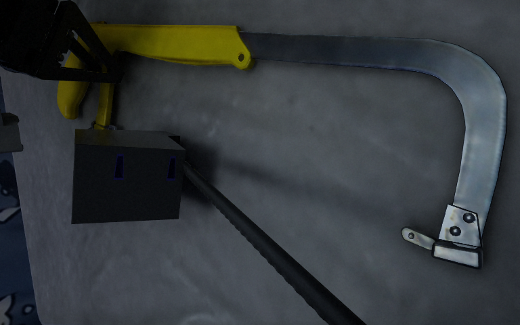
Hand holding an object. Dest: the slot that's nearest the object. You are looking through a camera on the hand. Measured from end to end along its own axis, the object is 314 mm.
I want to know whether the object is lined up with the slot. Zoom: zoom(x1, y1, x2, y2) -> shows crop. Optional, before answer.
zoom(120, 110, 220, 210)
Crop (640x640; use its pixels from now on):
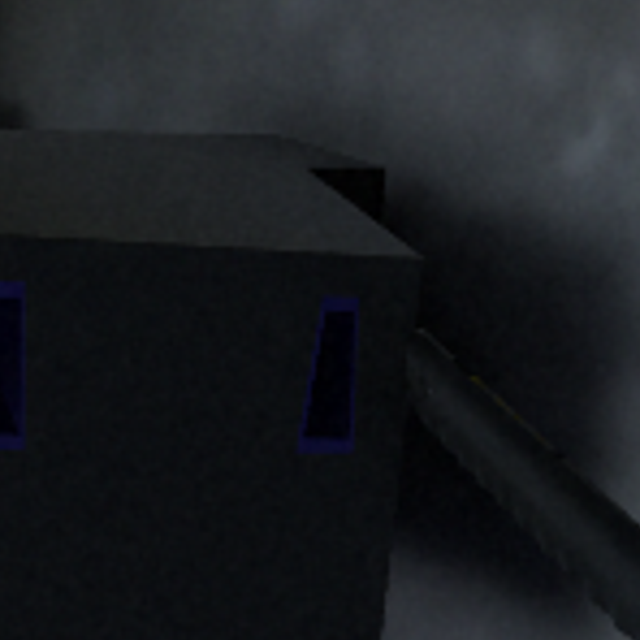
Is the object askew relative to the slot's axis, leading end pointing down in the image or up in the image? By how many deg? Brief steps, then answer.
Leading end at (410, 363)
50 mm back along its center line: (560, 510)
If it were straight, that would be at (562, 505)
The difference has a component of 5.3 px down in the image
At about 10.53 px/mm, that's 5.3 / 10.53 = 0.5 mm
Its rear end leans asin(0.5 / 50) = 1° that way, so its leading end points up in the image
Answer: 1 degree up
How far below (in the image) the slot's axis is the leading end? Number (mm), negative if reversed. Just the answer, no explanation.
-1.2
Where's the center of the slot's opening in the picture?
(337, 375)
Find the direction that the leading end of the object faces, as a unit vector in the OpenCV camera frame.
[-0.46, -0.25, 0.85]
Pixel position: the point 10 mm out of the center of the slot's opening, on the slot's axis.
(360, 399)
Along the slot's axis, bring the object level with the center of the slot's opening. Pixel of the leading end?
(401, 356)
